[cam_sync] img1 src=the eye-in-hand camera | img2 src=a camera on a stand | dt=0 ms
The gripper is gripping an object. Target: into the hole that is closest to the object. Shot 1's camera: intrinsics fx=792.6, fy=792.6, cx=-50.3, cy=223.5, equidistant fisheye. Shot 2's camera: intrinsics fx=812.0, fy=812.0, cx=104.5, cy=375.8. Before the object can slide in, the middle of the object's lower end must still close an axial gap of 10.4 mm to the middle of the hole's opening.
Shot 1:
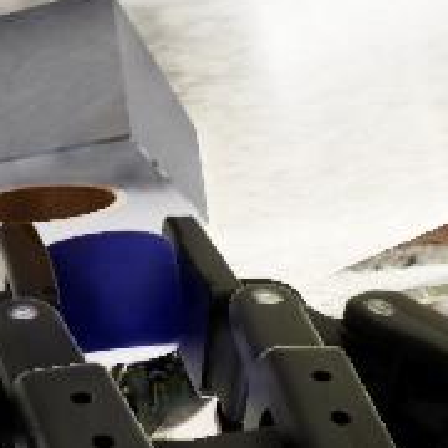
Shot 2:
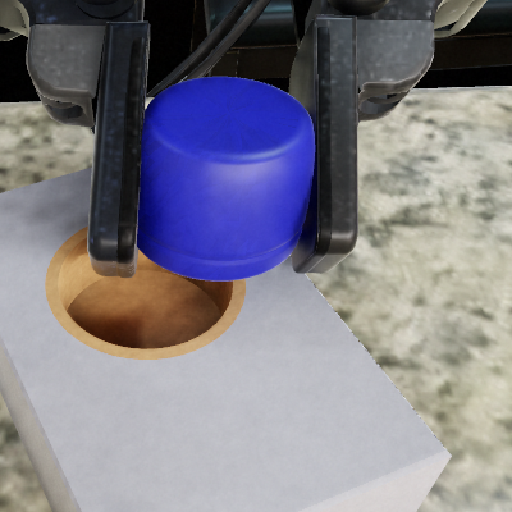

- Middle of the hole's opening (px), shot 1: (39, 206)
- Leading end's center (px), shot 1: (100, 248)
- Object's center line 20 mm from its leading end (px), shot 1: (110, 344)
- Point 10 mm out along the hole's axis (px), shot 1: (43, 252)
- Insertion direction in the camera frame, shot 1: [-0.06, -0.98, 0.21]
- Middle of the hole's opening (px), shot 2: (145, 281)
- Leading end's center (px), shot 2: (212, 230)
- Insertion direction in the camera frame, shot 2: [0.01, 0.60, 0.80]
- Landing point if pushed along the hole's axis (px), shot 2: (207, 271)
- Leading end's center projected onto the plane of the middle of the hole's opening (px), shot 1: (96, 199)
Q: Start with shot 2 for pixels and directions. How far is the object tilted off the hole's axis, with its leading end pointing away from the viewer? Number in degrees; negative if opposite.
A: -4
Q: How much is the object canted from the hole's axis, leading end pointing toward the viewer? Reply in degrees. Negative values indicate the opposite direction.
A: +4
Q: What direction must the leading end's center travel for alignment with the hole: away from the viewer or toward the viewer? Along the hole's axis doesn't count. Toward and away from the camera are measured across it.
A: Toward
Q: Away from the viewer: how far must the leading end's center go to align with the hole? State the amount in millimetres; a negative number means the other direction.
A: -3.6
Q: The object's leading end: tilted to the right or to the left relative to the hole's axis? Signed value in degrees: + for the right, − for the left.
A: 0
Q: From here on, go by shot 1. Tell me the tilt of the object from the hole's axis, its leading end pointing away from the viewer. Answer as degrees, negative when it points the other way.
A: +4
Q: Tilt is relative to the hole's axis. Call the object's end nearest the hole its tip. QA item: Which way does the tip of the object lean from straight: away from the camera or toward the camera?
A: The tip leans 4° away from the camera.
